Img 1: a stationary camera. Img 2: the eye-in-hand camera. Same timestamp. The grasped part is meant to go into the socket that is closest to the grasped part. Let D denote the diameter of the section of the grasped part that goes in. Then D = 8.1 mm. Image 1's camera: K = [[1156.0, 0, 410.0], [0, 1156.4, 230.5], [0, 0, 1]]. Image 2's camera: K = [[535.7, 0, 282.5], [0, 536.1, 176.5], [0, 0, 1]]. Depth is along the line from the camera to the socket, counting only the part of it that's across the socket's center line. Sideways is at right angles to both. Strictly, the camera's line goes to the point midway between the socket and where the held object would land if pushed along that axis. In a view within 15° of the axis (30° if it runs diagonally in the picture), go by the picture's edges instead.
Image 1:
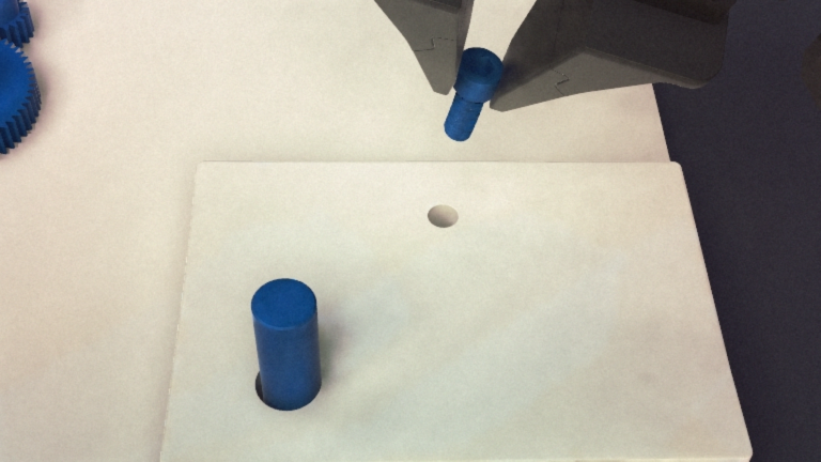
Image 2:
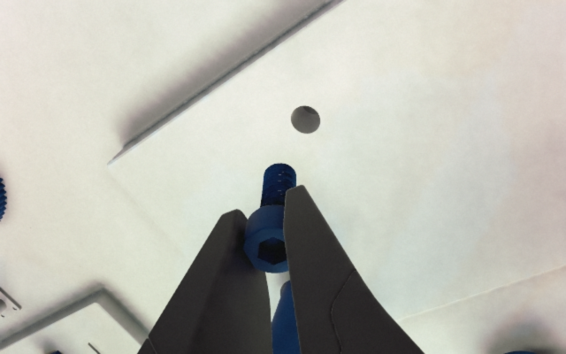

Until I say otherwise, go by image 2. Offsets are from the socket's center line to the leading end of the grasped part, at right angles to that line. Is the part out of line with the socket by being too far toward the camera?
Yes

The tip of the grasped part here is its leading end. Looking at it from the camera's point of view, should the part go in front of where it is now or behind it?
behind

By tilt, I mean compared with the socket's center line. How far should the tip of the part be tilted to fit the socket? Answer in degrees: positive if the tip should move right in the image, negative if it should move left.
+11°

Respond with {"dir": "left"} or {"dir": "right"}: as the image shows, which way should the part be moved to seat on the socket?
{"dir": "left"}

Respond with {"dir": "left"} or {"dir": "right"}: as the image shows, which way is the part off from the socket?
{"dir": "right"}
